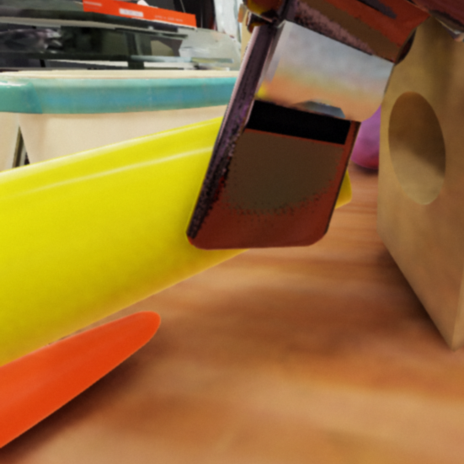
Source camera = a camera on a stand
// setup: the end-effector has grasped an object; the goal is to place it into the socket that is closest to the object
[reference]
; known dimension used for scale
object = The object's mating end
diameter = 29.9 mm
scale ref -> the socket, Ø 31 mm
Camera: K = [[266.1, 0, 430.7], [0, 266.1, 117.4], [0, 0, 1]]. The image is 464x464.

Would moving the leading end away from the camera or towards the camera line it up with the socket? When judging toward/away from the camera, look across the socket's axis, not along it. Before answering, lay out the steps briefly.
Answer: Leading end at [330, 148], socket at [412, 147]
Gap along the axis ≈ 19.5 mm
Pushed straight in, it lands at [397, 138]
Its miss has a component of 13.7 px away from the camera
Scale that way ≈ 1.58 px/mm
Offset = 13.7 / 1.58 = 8.7 mm
Final answer: towards

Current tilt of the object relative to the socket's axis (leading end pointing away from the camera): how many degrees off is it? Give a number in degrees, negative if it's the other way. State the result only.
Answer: -5
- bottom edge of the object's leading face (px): [349, 200]
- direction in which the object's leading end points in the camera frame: [0.82, -0.30, 0.49]
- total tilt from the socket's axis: 13°
